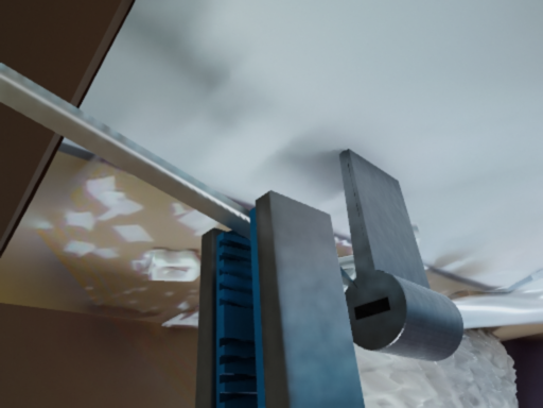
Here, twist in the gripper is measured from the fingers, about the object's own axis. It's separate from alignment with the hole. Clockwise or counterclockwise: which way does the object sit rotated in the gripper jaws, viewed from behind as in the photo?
Clockwise
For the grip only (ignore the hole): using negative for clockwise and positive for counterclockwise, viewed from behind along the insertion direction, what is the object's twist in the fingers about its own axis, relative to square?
-18°
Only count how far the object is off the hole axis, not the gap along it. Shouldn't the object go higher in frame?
No
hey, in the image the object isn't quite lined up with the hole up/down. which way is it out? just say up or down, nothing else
up
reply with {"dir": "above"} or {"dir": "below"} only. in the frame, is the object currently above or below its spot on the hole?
{"dir": "above"}
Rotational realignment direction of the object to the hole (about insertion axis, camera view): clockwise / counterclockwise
counterclockwise
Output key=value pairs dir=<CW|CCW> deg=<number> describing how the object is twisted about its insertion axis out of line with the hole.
dir=CW deg=19
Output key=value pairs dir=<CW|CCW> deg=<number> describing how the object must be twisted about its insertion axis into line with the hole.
dir=CCW deg=19
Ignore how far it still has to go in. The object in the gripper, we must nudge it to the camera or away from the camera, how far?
Away from the camera, 6.0 mm.
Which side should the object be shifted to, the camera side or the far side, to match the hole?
The far side, 6.0 mm.
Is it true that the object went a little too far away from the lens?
No
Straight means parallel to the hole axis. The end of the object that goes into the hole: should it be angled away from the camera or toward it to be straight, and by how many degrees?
Away from the camera, 7°
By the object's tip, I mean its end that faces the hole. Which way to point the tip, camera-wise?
Away from the camera.
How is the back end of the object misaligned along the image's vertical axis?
Tilted up
